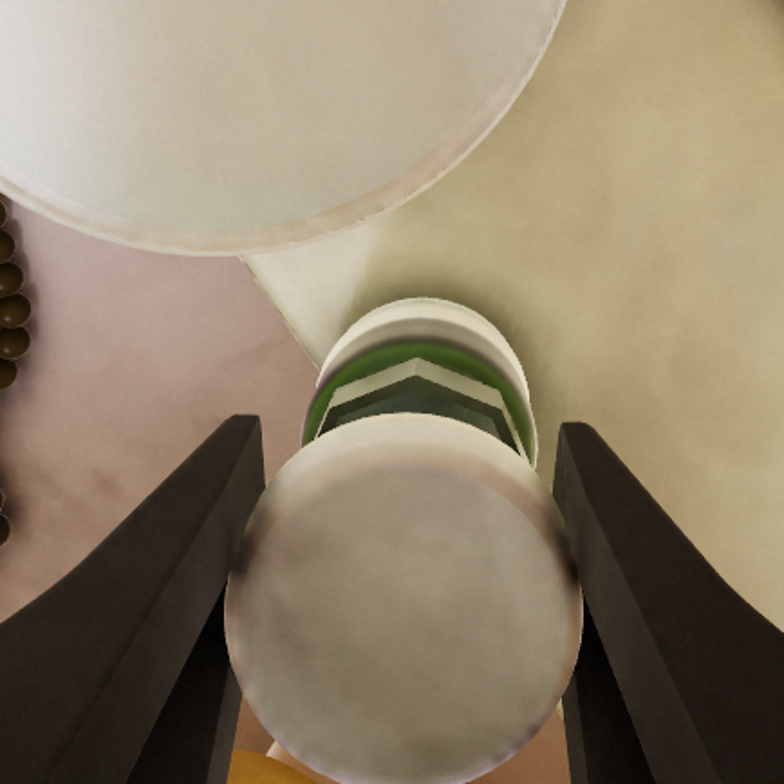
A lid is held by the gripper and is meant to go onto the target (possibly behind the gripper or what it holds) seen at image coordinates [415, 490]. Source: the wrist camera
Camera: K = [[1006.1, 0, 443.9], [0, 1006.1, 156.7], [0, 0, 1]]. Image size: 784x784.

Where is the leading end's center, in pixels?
[406, 576]
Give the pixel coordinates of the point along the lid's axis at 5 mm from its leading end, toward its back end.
[405, 602]
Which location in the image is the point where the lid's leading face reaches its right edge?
[573, 589]
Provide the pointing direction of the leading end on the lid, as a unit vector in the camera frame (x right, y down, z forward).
[-0.01, -0.07, 1.00]
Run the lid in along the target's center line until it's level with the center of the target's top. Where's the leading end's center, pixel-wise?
[413, 493]
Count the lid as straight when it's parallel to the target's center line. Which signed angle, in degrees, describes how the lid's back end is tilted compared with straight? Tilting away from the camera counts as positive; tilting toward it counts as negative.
-4°
